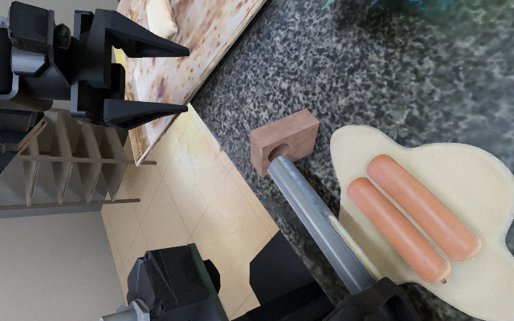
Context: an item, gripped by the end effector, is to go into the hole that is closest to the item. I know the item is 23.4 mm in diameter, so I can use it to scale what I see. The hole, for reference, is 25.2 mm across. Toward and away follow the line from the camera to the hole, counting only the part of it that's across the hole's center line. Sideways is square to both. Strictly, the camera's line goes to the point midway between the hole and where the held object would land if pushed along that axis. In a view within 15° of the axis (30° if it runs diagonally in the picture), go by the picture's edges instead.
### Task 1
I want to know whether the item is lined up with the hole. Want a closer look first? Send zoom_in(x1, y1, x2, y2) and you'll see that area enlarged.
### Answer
zoom_in(230, 100, 380, 250)
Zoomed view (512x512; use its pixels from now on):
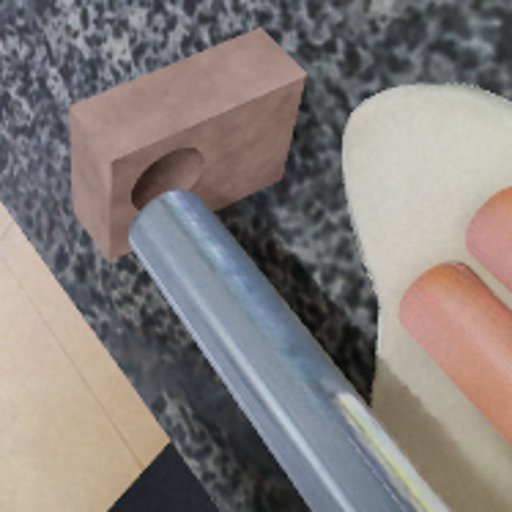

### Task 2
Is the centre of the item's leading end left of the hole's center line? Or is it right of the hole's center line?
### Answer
Left

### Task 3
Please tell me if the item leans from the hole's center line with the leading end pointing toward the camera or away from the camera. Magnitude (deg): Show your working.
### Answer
If it were straight, the item would be seen about 61° from end-on
It's seen about 53° from end-on
Its back end leans 61 - 53 = 8° toward the camera, so its leading end points away from the camera
=> Away, 8°

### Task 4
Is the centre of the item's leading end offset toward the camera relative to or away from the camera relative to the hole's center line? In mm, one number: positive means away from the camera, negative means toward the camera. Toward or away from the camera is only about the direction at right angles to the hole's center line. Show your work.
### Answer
Leading end at (165, 221), hole at (168, 180)
Gap along the axis ≈ 17.8 mm
Pushed straight in, it lands at (132, 177)
Its miss has a component of 23.9 px toward the camera
Scale that way ≈ 1.82 px/mm
Offset = 23.9 / 1.82 = 13.1 mm
=> -13.1
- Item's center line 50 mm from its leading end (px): (265, 355)
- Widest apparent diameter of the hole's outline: 86 px
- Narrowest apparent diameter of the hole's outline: 44 px
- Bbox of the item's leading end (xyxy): [127, 188, 203, 253]
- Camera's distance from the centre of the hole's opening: 28.2 cm
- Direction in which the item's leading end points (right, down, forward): [-0.43, -0.63, 0.65]
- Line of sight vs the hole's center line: 59°
